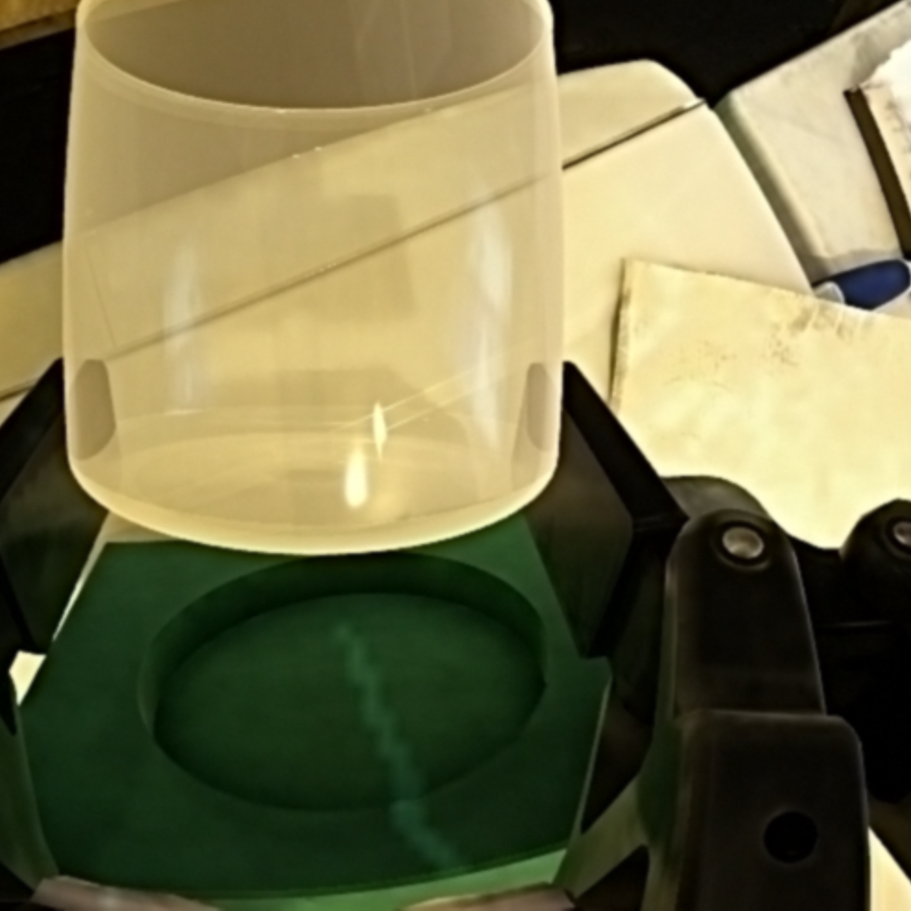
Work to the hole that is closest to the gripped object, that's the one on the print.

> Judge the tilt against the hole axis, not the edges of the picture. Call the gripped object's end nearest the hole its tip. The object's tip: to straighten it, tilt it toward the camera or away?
Away, by 8°.
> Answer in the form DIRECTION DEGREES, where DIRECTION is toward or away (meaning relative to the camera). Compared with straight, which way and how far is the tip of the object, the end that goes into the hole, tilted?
toward 8
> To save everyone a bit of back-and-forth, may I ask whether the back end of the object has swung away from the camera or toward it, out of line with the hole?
Away
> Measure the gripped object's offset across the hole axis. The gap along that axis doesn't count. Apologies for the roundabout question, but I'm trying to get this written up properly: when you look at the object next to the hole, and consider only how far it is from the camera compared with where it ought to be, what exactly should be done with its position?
Move it farther from the camera
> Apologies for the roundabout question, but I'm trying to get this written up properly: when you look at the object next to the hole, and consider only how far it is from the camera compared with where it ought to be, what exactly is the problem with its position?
It's too close to the camera
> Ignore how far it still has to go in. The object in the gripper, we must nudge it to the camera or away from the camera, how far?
Away from the camera, 8 mm.
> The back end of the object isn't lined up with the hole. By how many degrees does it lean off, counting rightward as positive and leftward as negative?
+8°
